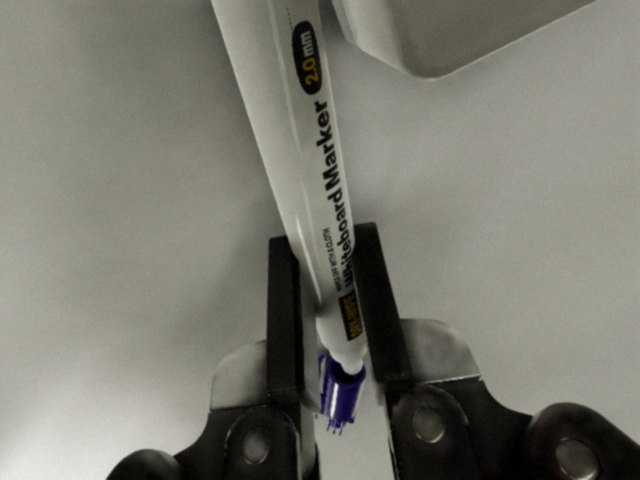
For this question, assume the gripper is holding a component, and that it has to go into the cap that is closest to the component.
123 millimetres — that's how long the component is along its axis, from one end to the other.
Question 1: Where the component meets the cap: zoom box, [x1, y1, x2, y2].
[280, 300, 440, 460]
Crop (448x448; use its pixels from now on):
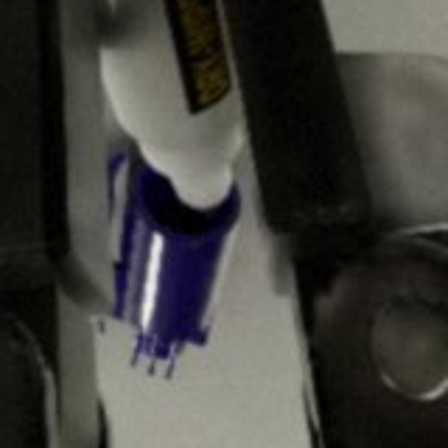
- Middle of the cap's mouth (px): [187, 193]
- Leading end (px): [209, 208]
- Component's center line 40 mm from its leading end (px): [165, 25]
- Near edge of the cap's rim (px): [178, 234]
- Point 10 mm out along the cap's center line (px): [196, 149]
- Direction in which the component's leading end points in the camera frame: [0.18, 0.73, 0.65]
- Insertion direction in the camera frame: [-0.07, 0.82, 0.57]
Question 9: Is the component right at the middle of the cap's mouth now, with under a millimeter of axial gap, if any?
No
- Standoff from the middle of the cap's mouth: 8 mm
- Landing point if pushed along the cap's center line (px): [200, 245]
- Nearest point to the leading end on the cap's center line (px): [195, 156]
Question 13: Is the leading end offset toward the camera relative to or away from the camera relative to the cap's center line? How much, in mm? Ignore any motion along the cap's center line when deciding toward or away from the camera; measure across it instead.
Toward, 7 mm
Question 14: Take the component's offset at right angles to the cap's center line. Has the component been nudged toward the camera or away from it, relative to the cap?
Toward it
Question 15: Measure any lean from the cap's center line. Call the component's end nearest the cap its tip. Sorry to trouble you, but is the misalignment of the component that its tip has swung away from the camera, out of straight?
Yes
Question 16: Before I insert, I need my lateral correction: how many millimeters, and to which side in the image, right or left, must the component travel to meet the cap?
3 mm, left
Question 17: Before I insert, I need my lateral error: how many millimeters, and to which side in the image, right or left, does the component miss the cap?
3 mm, right
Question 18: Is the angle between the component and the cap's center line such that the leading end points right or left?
Right
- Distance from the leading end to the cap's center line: 8 mm
